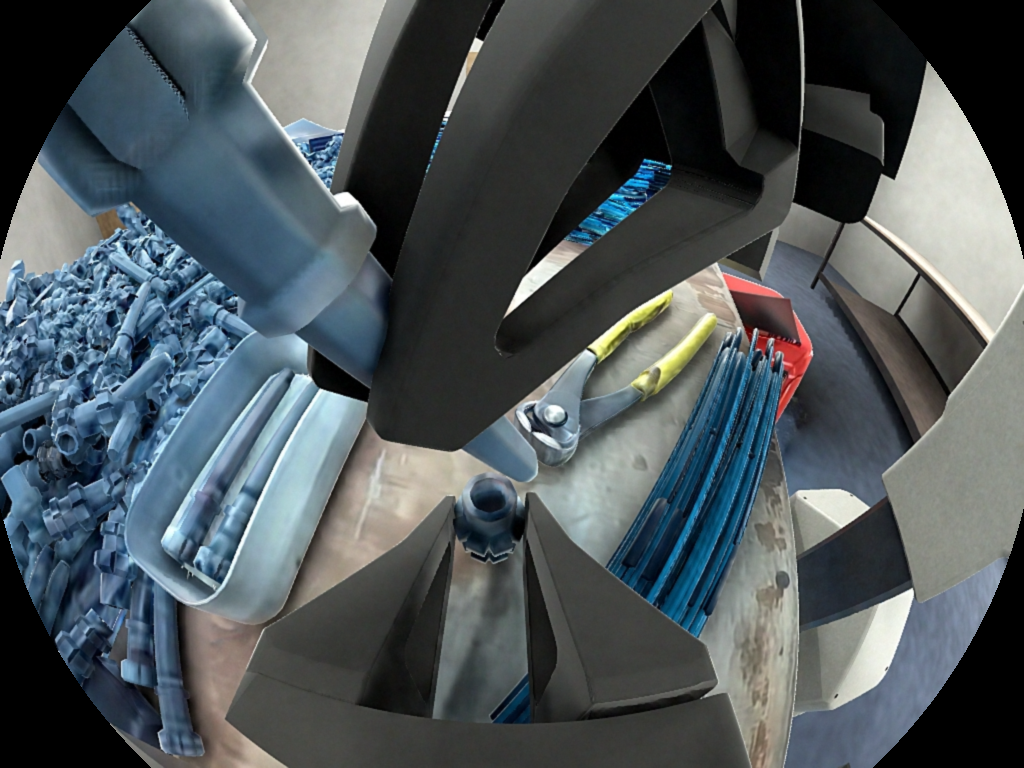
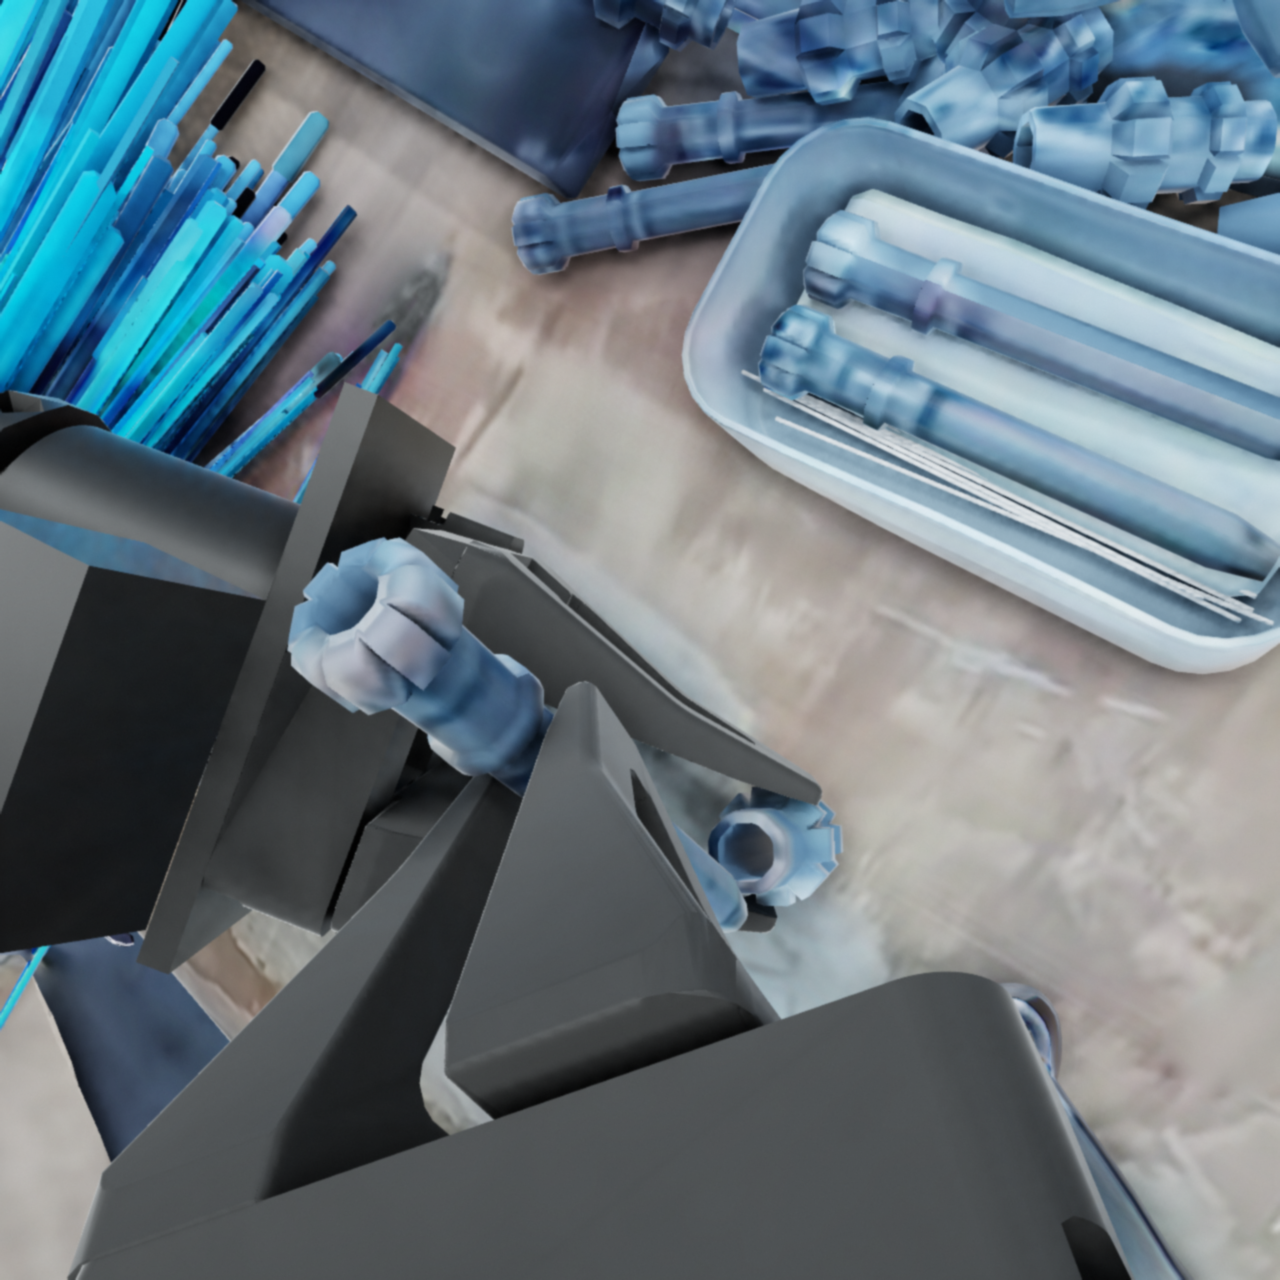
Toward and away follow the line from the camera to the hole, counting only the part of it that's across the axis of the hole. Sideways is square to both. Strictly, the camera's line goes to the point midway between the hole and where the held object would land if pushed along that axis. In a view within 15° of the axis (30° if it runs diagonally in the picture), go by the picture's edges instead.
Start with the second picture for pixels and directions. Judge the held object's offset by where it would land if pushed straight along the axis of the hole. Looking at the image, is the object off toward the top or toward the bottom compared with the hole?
It's off toward the bottom of the image.
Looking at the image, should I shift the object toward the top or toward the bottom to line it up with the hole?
Shift it toward the top of the image.
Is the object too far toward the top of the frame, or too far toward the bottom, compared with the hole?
Too far toward the bottom
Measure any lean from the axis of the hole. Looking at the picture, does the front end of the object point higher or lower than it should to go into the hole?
lower
